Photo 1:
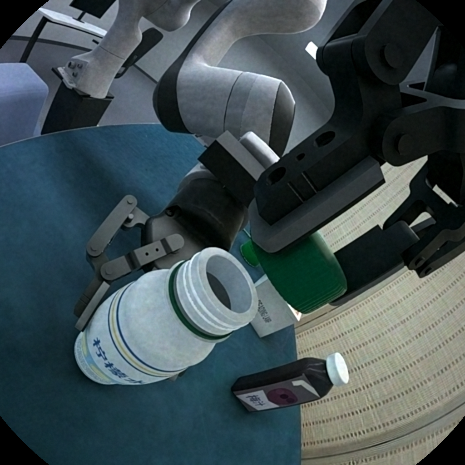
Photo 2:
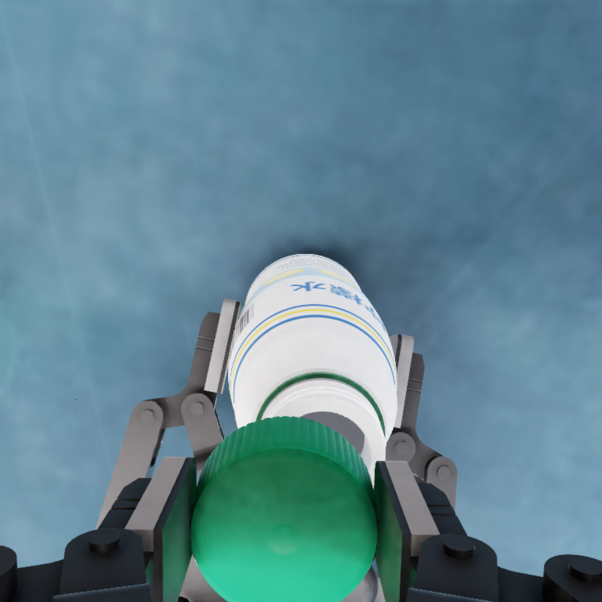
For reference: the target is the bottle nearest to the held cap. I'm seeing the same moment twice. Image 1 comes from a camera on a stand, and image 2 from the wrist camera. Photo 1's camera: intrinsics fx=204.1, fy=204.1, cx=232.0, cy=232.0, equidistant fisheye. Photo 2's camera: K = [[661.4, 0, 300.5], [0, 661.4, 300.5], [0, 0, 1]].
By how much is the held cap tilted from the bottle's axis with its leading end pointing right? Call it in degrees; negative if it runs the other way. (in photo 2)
0
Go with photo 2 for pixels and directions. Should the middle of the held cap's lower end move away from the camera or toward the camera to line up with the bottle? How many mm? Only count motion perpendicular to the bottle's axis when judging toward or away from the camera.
Toward, 1 mm
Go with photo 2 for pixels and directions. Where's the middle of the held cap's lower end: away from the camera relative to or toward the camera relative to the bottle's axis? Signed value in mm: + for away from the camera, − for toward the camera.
1
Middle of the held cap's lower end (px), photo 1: (284, 265)
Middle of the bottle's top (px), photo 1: (231, 282)
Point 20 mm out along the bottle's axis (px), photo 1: (271, 256)
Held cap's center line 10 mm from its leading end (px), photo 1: (305, 251)
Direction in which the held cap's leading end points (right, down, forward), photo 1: [-0.72, 0.56, 0.40]
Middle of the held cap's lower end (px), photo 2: (285, 498)
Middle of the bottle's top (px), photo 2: (322, 457)
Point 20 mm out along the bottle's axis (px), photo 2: (326, 493)
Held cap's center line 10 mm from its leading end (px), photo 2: (284, 520)
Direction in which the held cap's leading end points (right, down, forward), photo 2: [-0.01, -0.19, 0.98]
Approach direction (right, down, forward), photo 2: [-0.02, -0.19, 0.98]
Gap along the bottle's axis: 20 mm
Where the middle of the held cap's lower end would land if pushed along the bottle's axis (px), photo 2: (285, 463)
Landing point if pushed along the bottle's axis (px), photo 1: (247, 288)
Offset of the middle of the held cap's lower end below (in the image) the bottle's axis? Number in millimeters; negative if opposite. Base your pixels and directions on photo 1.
6
